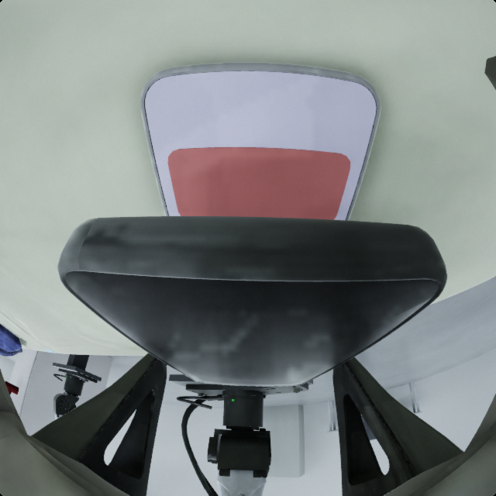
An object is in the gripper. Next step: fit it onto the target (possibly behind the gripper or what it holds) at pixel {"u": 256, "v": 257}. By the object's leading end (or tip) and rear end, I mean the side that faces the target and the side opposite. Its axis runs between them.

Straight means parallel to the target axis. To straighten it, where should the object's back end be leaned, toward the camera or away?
It should be leaned toward the camera.
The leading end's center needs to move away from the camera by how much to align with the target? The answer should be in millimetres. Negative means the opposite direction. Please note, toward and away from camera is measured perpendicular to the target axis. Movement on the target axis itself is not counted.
-15
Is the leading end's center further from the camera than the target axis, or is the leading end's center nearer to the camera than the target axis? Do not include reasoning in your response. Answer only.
further
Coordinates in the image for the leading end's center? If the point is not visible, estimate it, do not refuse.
(250, 346)
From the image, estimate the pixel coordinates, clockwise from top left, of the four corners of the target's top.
(132, 75), (389, 83), (304, 328), (200, 326)
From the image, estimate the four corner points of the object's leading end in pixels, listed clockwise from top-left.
(59, 215), (447, 223), (300, 371), (198, 368)
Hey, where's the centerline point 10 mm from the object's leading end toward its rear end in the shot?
(249, 369)
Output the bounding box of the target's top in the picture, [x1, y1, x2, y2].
[132, 75, 389, 328]
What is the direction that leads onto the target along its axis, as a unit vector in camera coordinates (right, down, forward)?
[0.03, -0.73, 0.68]
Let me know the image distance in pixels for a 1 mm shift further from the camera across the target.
1.4
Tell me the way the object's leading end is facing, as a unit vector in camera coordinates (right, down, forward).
[0.03, -0.79, 0.61]
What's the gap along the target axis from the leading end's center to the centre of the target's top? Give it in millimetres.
38 mm
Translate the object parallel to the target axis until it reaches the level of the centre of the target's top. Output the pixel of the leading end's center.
(252, 276)
